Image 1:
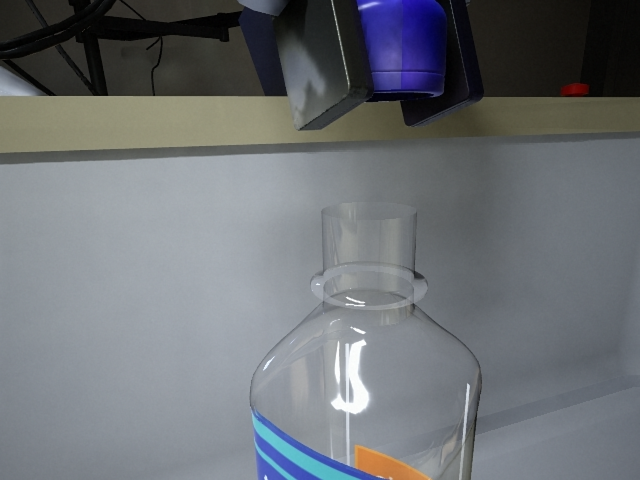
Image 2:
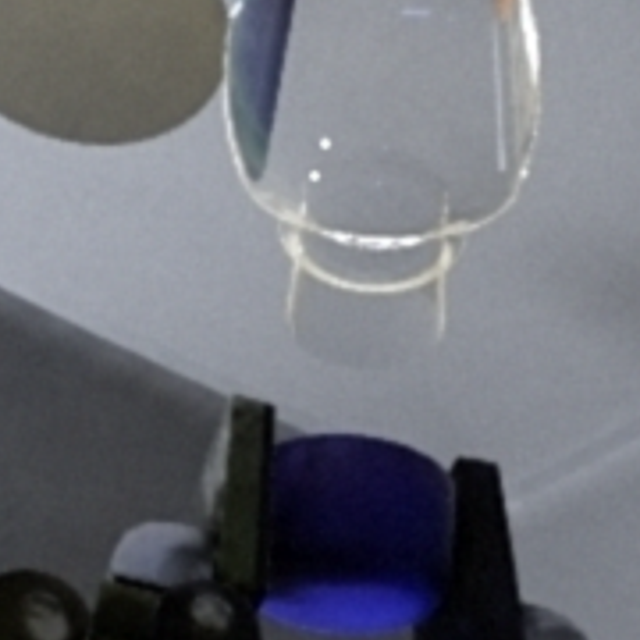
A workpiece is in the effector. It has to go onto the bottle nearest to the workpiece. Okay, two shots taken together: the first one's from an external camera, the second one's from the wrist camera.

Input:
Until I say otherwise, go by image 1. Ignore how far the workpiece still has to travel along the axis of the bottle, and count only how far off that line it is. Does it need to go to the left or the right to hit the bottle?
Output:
left

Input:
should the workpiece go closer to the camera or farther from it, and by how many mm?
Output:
farther from the camera, 1 mm

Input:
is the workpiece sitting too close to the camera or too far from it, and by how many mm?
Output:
too close to the camera, 1 mm
